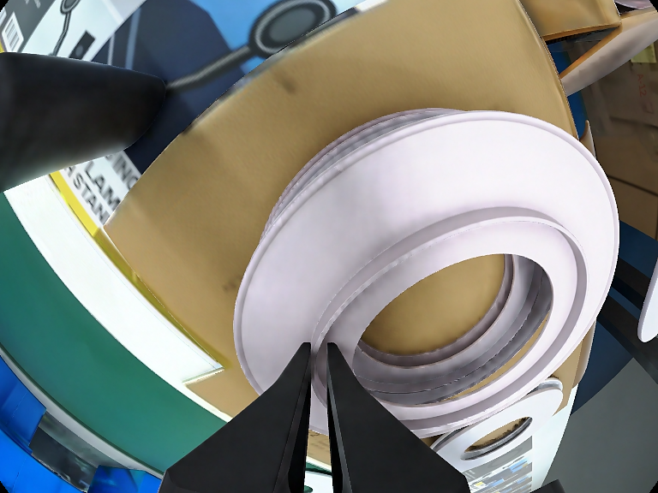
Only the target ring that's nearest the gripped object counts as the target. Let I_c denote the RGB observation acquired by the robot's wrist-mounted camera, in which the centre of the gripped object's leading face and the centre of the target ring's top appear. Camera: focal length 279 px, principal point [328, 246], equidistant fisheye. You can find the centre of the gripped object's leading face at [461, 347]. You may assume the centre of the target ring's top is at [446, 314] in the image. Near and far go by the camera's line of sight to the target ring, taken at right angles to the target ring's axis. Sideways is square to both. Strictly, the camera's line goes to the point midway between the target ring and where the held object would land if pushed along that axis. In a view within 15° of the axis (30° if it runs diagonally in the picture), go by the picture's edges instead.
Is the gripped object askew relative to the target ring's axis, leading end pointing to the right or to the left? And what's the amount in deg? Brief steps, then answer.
Leading end at [461, 347]
10 mm back along its center line: [469, 363]
If it were straight, that would be at [470, 362]
The difference has a component of 1.8 px to the left
At about 2.29 px/mm, that's 1.8 / 2.29 = 0.8 mm
Its back end leans asin(0.8 / 10) = 5° that way, so its leading end points to the right
Answer: 5° right
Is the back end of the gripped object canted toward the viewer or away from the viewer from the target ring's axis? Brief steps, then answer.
If it were straight, the gripped object would be seen about 55° from end-on
It's seen about 56° from end-on
Its back end leans 56 - 55 = 1° away from the viewer, so its leading end points toward the viewer
Answer: Away
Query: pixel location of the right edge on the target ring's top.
[543, 239]
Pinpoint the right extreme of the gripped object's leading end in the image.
[614, 232]
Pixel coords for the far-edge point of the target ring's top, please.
[478, 369]
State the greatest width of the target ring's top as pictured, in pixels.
253
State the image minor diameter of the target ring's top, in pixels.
183
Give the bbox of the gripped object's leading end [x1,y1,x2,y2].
[236, 110, 614, 436]
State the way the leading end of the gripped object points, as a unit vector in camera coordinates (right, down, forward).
[-0.02, -0.48, 0.88]
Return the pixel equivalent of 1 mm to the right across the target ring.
1.9
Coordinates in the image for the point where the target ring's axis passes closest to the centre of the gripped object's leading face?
[465, 345]
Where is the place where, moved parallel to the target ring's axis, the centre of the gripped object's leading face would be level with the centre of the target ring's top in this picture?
[442, 315]
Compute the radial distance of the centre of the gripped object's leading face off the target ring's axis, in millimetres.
2.2
